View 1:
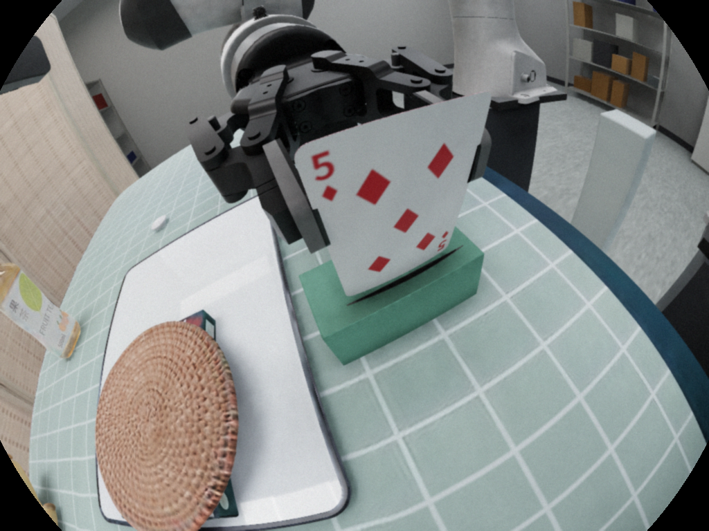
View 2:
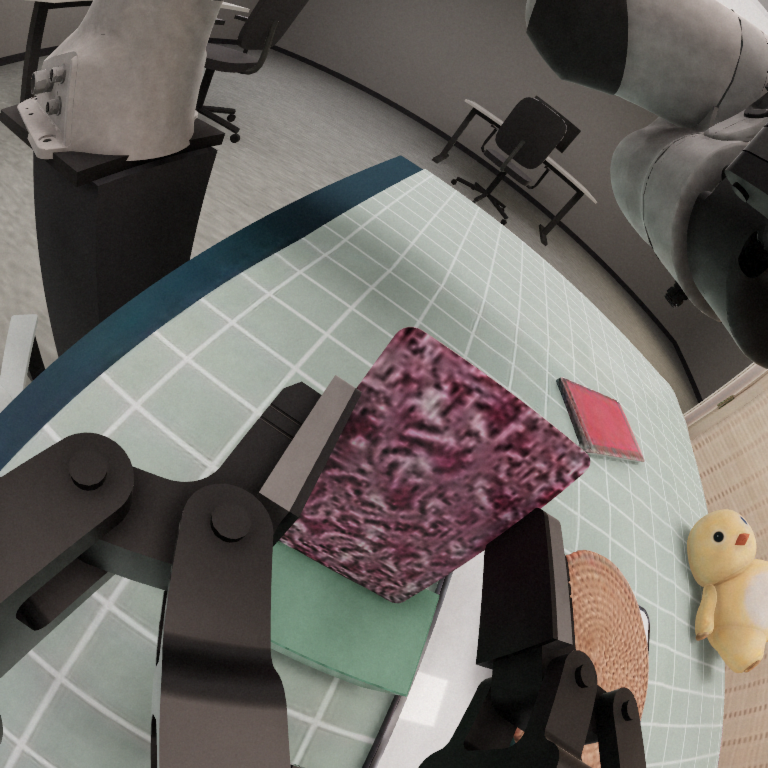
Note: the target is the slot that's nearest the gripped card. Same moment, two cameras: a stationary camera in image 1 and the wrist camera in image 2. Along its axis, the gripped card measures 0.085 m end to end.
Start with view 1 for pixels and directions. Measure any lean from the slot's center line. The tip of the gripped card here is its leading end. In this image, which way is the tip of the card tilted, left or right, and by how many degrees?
Left, 7 degrees
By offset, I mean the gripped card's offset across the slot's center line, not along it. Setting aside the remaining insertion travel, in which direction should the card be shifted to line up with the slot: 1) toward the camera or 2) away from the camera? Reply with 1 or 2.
1
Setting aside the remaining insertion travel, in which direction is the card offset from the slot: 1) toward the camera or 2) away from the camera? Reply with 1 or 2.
2
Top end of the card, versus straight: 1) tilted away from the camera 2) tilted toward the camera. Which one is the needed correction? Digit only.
1
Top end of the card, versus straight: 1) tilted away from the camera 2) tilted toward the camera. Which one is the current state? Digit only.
2
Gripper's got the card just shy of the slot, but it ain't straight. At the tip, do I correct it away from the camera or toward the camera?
Toward
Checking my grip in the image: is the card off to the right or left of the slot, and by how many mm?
Left, 4.3 mm
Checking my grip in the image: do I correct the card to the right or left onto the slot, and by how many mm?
Right, 4.3 mm
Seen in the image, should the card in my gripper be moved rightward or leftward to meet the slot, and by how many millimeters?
Rightward, 4.3 mm
